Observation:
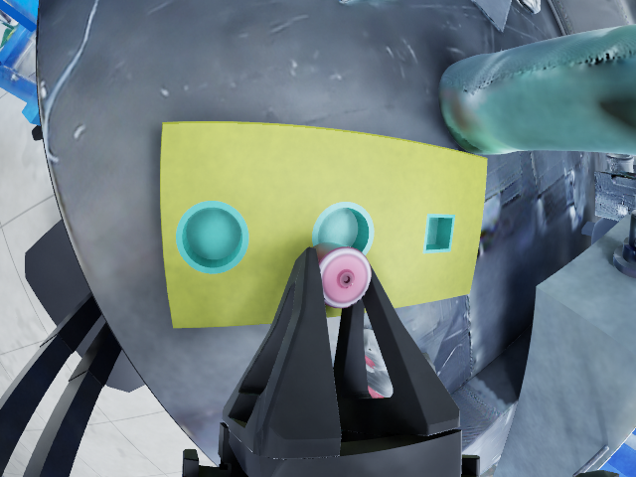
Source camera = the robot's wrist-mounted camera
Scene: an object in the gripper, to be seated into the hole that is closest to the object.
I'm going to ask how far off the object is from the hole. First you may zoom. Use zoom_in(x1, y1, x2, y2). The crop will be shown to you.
zoom_in(230, 160, 410, 340)
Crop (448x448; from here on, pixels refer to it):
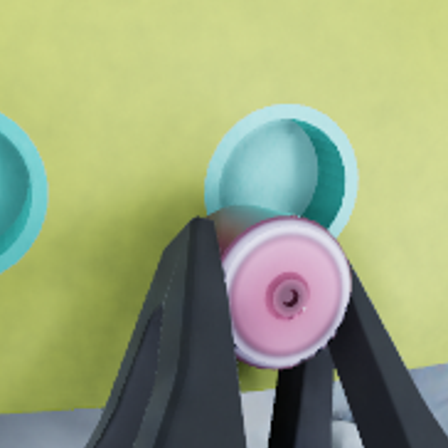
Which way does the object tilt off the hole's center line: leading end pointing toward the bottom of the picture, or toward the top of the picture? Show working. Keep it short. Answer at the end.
Leading end at (240, 273)
20 mm back along its center line: (287, 296)
If it were straight, that would be at (283, 312)
The difference has a component of 14.6 px toward the top of the picture
At about 5.82 px/mm, that's 14.6 / 5.82 = 2.5 mm
Its back end leans asin(2.5 / 20) = 7° that way, so its leading end points toward the bottom of the picture
Final answer: down
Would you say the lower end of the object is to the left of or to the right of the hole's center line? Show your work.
Leading end at (240, 273), hole at (284, 188)
Gap along the axis ≈ 4.7 mm
Pushed straight in, it lands at (232, 265)
Its miss has a component of 51.3 px to the left
Scale that way ≈ 4.89 px/mm
Offset = 51.3 / 4.89 = 10.5 mm
Final answer: left
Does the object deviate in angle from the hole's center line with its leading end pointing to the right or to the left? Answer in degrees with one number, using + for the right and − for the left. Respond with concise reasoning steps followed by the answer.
Leading end at (240, 273)
20 mm back along its center line: (287, 296)
If it were straight, that would be at (283, 312)
The difference has a component of 4.6 px to the right
At about 5.79 px/mm, that's 4.6 / 5.79 = 0.8 mm
Its back end leans asin(0.8 / 20) = 2° that way, so its leading end points to the left
Final answer: -2
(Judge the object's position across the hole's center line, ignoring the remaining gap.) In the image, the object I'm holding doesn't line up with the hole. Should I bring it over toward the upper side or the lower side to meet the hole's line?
upper
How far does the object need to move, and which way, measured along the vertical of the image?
14.4 mm toward the top
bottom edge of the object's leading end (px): (243, 338)
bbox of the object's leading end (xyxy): [175, 204, 302, 338]
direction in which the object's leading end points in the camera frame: [-0.34, -0.09, 0.93]
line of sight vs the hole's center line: 26 degrees
